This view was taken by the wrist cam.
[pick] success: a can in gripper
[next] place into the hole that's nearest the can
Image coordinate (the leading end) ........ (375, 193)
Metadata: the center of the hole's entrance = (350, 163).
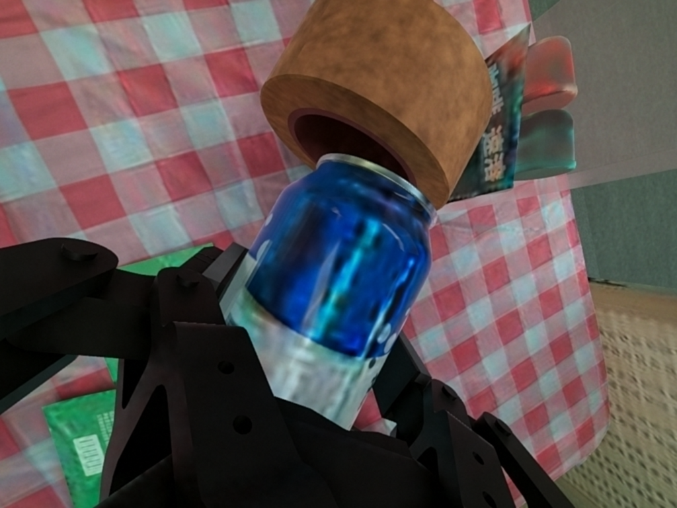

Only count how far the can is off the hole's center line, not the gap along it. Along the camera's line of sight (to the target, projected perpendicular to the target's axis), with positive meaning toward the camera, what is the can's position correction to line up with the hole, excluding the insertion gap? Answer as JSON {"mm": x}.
{"mm": -31.1}
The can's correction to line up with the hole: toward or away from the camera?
Away
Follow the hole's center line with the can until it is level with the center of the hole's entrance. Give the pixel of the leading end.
(396, 156)
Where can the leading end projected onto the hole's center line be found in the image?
(334, 192)
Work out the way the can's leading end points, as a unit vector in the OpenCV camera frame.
[0.47, -0.88, 0.06]
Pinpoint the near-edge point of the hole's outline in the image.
(362, 131)
